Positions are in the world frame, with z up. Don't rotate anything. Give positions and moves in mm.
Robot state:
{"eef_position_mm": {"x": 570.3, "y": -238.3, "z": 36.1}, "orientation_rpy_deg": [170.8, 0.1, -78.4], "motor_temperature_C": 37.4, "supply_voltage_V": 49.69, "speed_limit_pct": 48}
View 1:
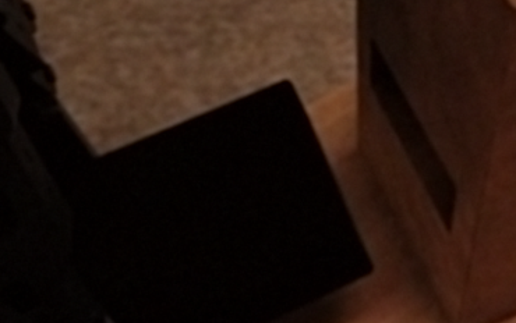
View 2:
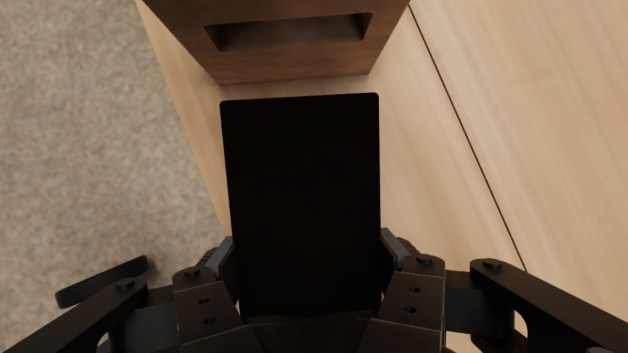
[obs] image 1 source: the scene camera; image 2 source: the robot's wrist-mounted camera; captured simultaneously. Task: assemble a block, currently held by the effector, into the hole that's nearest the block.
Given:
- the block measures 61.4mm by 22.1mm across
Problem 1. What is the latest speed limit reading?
48%

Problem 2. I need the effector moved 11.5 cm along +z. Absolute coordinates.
{"x": 570.3, "y": -238.3, "z": 151.1}
